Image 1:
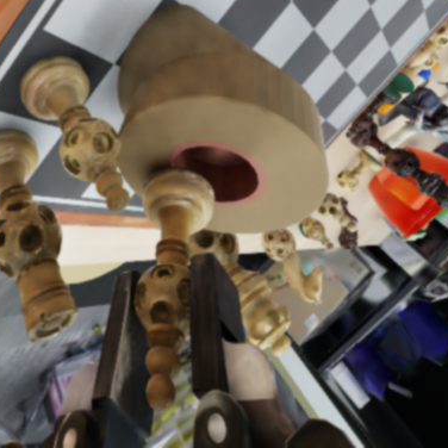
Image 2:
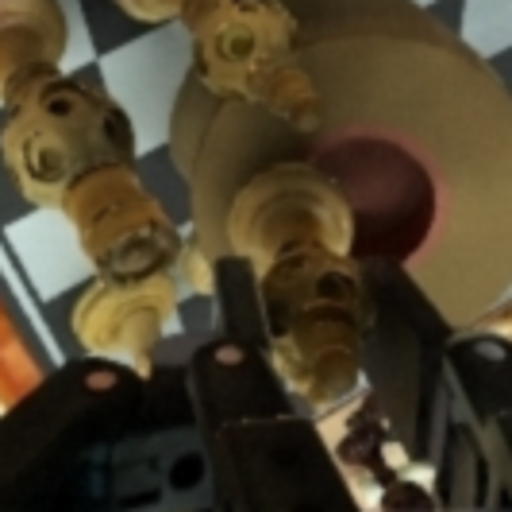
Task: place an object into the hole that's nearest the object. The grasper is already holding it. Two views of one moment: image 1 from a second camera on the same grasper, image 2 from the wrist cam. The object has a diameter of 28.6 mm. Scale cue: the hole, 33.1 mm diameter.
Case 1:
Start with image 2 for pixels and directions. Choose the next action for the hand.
Tilt the object's tail end 9° left and 3° farther from the camera, pivoting on its leading end. Shift the object 16 mm right and 2 mm closer to the camera. Then push it straight in.
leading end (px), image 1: (178, 192)
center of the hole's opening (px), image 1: (213, 175)
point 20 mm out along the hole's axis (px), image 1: (206, 223)
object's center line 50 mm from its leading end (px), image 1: (166, 327)
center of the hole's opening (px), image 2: (361, 206)
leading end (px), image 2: (288, 218)
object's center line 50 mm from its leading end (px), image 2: (323, 322)
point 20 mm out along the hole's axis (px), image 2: (364, 244)
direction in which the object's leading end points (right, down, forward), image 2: [0.01, -0.33, 0.94]
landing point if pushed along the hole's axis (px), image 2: (289, 212)
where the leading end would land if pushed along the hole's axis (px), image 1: (179, 185)
